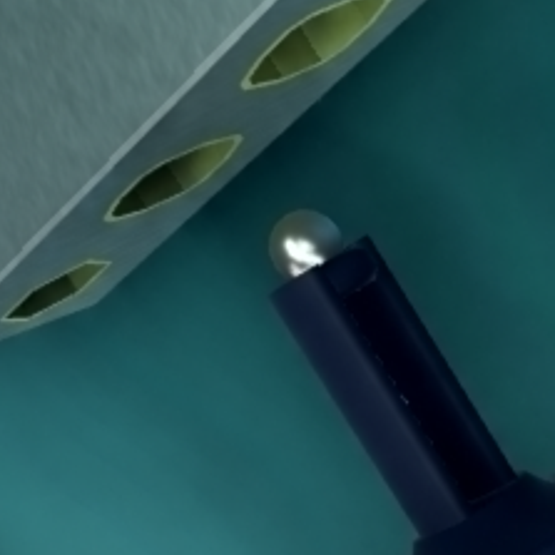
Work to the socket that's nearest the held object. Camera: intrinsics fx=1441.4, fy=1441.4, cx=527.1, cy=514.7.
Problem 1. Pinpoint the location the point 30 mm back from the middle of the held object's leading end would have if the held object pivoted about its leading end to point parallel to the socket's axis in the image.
[447, 467]
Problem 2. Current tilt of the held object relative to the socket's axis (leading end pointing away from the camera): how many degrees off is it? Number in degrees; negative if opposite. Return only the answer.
-6
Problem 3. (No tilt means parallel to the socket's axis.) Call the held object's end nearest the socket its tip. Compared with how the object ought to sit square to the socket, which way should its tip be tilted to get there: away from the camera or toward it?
Away from the camera
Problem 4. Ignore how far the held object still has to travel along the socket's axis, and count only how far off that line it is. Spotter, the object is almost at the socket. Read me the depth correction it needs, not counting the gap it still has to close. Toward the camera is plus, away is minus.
-2 mm
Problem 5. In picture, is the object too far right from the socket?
Yes
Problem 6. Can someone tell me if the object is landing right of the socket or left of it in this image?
It's landing right of it.
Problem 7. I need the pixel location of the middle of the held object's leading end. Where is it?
[286, 214]
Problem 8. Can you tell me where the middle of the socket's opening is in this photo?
[173, 178]
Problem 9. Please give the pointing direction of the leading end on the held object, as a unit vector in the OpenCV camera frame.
[-0.52, -0.84, -0.19]
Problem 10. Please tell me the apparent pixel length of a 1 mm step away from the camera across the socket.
2.4
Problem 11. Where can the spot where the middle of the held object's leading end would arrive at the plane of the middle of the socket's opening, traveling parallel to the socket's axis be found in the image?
[235, 134]
